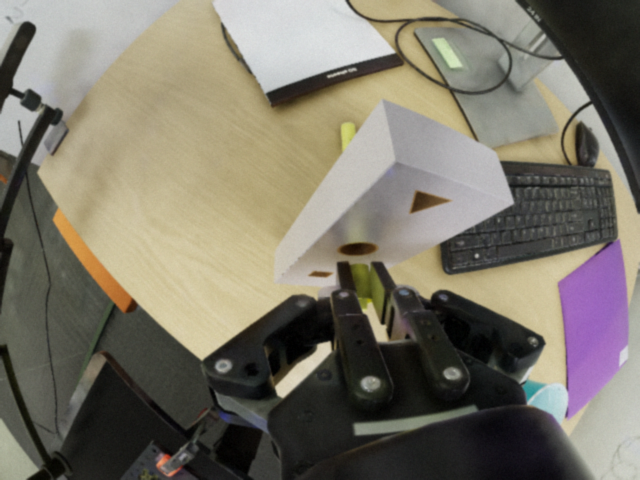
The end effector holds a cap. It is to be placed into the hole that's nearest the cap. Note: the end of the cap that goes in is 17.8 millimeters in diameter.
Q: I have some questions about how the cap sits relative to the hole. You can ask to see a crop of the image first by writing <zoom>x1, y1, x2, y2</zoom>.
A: <zoom>310, 220, 410, 320</zoom>
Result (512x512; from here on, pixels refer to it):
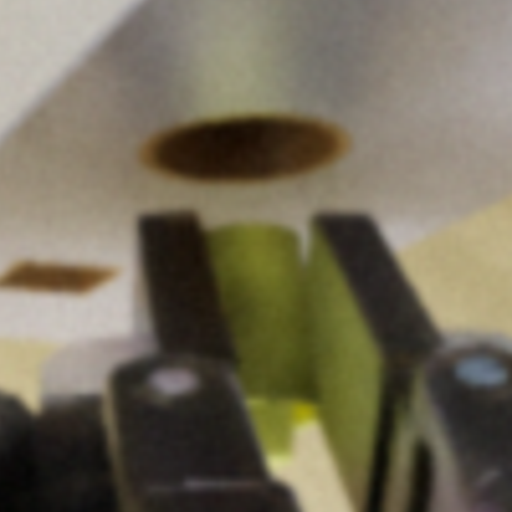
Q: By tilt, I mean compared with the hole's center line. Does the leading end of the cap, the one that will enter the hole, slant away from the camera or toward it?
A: away
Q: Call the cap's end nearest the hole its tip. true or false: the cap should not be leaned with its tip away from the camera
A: true
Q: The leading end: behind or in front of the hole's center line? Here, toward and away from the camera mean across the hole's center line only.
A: behind
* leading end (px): (243, 244)
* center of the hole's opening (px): (244, 151)
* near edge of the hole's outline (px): (242, 118)
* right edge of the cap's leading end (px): (302, 240)
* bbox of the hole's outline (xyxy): [151, 117, 338, 180]
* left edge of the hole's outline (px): (150, 157)
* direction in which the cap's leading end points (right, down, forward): [-0.01, -0.89, 0.45]
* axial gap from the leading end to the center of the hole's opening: 0.0070 m
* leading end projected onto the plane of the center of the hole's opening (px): (240, 191)
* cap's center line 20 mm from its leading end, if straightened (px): (251, 403)
